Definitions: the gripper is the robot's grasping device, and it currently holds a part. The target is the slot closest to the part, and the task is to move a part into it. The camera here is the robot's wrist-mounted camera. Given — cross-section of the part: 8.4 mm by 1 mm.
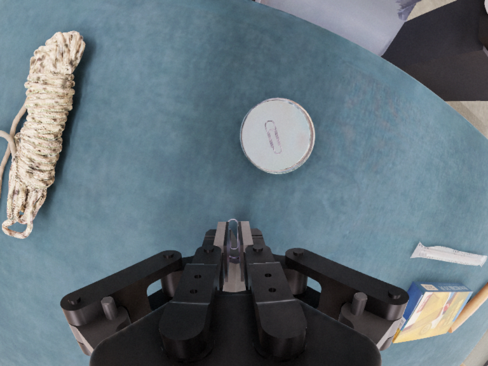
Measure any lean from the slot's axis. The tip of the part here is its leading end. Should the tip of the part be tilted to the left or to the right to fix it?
The tip should be tilted to the left.
